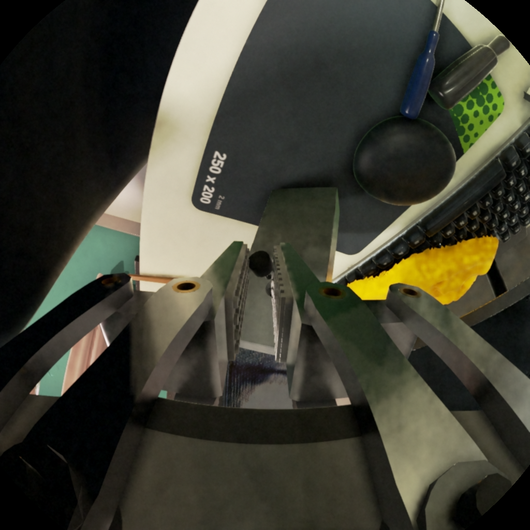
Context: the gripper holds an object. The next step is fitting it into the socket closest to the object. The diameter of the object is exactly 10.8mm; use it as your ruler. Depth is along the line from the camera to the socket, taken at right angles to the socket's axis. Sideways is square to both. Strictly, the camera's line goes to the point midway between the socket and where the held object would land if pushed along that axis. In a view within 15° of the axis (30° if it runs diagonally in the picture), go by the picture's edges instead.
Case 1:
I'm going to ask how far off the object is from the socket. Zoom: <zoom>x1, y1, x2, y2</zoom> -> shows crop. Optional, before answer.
<zoom>230, 230, 330, 330</zoom>
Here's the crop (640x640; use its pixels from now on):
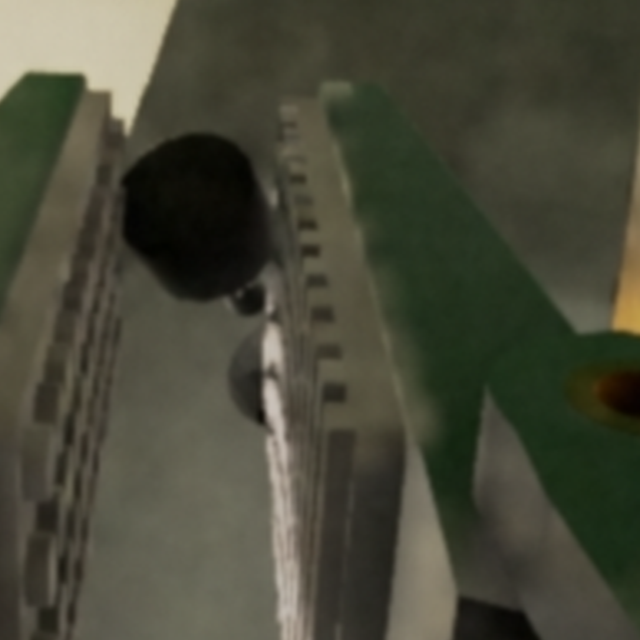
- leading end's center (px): (250, 301)
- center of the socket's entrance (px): (288, 370)
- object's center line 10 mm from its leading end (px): (208, 235)
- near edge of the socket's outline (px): (316, 418)
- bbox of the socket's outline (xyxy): [226, 314, 350, 428]
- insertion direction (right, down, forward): [0.30, 0.53, 0.79]
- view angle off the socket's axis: 32°
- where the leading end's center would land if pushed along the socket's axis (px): (313, 407)
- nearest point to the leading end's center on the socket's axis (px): (223, 261)
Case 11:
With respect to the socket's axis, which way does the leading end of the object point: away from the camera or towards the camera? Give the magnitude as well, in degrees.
1° towards
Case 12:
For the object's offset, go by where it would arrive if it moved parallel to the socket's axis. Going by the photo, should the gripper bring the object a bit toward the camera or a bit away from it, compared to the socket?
A bit away from the camera, 4.8 mm.
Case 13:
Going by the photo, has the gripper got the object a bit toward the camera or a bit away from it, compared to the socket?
A bit toward the camera, 4.8 mm.
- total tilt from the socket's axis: 1°
